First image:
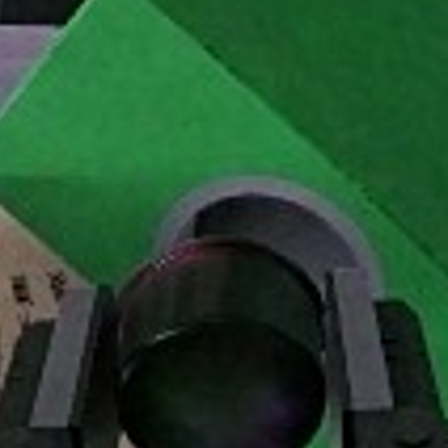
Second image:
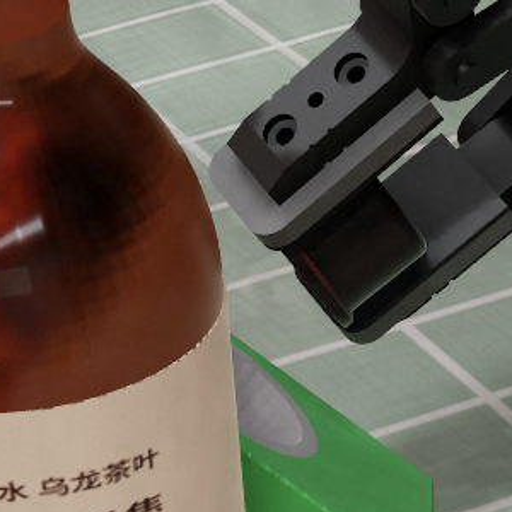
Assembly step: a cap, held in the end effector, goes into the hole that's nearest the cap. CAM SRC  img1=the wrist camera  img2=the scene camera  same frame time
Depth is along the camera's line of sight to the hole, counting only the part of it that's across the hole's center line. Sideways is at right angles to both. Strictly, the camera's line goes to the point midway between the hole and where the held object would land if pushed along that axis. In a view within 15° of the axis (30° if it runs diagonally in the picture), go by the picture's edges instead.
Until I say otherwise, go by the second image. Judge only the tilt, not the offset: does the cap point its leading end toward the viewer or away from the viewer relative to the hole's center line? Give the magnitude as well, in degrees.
toward, 14°

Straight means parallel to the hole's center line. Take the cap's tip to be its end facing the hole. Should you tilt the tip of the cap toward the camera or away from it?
away

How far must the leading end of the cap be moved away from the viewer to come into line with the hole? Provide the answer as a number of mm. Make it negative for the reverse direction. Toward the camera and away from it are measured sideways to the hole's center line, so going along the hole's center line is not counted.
-3.7

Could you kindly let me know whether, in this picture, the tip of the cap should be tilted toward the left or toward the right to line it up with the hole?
The tip should be tilted toward the right.

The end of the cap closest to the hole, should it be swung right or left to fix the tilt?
It should be swung right.
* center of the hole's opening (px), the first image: (265, 284)
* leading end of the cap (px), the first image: (219, 326)
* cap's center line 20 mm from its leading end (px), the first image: (220, 406)
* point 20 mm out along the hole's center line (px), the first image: (231, 346)
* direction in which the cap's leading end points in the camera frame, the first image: [0.01, -0.59, 0.80]
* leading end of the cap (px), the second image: (285, 255)
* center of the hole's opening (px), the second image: (224, 378)
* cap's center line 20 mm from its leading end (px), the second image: (373, 185)
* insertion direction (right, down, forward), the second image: [-0.58, 0.74, 0.33]
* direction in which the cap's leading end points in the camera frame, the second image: [-0.77, 0.62, 0.11]
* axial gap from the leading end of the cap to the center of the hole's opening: 24.1 mm
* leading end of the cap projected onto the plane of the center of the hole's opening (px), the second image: (205, 355)
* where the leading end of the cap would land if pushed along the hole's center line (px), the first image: (262, 252)
